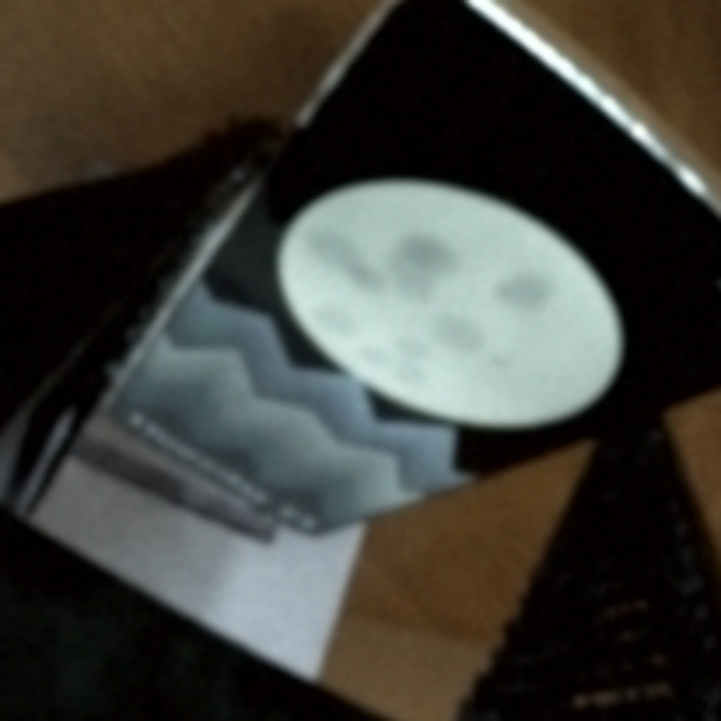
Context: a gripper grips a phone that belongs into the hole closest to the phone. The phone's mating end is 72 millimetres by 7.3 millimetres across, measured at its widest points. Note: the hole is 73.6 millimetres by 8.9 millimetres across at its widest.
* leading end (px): (211, 470)
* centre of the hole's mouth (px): (176, 491)
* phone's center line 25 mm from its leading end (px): (242, 448)
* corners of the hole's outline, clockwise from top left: (77, 430), (280, 523), (272, 547), (66, 455)
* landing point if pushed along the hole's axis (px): (183, 487)
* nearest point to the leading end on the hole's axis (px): (203, 473)

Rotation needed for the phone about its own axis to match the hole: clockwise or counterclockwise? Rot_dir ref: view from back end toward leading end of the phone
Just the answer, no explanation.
counterclockwise

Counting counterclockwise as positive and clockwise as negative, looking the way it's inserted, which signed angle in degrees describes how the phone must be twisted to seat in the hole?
6.4°

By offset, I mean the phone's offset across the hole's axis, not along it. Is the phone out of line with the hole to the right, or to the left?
right

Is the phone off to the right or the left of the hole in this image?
The right

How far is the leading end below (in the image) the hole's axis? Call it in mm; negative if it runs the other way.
-1.2

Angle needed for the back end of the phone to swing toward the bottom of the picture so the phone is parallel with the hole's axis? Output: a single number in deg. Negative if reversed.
+2.1

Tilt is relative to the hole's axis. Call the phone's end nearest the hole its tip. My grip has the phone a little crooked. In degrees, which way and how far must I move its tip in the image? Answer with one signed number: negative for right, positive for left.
-1.8°

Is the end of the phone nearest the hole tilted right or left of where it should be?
left
